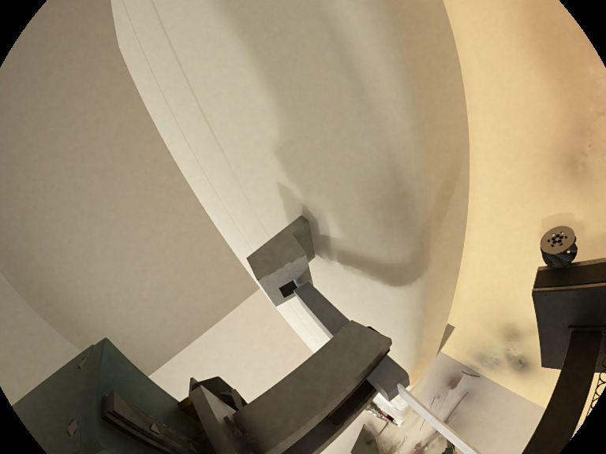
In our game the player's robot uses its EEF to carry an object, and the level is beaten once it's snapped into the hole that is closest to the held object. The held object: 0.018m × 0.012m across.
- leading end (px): [303, 292]
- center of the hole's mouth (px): [289, 289]
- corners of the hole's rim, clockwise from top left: [278, 288], [295, 279], [299, 289], [284, 298]
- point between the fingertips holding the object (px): [374, 347]
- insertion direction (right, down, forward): [-0.49, -0.64, 0.60]
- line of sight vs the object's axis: 38°
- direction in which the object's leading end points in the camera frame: [-0.41, -0.23, 0.88]
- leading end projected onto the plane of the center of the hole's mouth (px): [299, 286]
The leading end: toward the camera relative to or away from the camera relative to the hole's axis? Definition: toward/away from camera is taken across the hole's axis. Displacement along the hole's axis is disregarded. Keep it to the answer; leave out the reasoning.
away
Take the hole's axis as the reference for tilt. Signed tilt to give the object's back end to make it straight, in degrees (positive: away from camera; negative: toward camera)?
+28°
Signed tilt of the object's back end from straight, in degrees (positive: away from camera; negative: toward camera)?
-28°
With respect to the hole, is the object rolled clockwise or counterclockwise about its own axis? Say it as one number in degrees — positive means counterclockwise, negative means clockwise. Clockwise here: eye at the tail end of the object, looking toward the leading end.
0
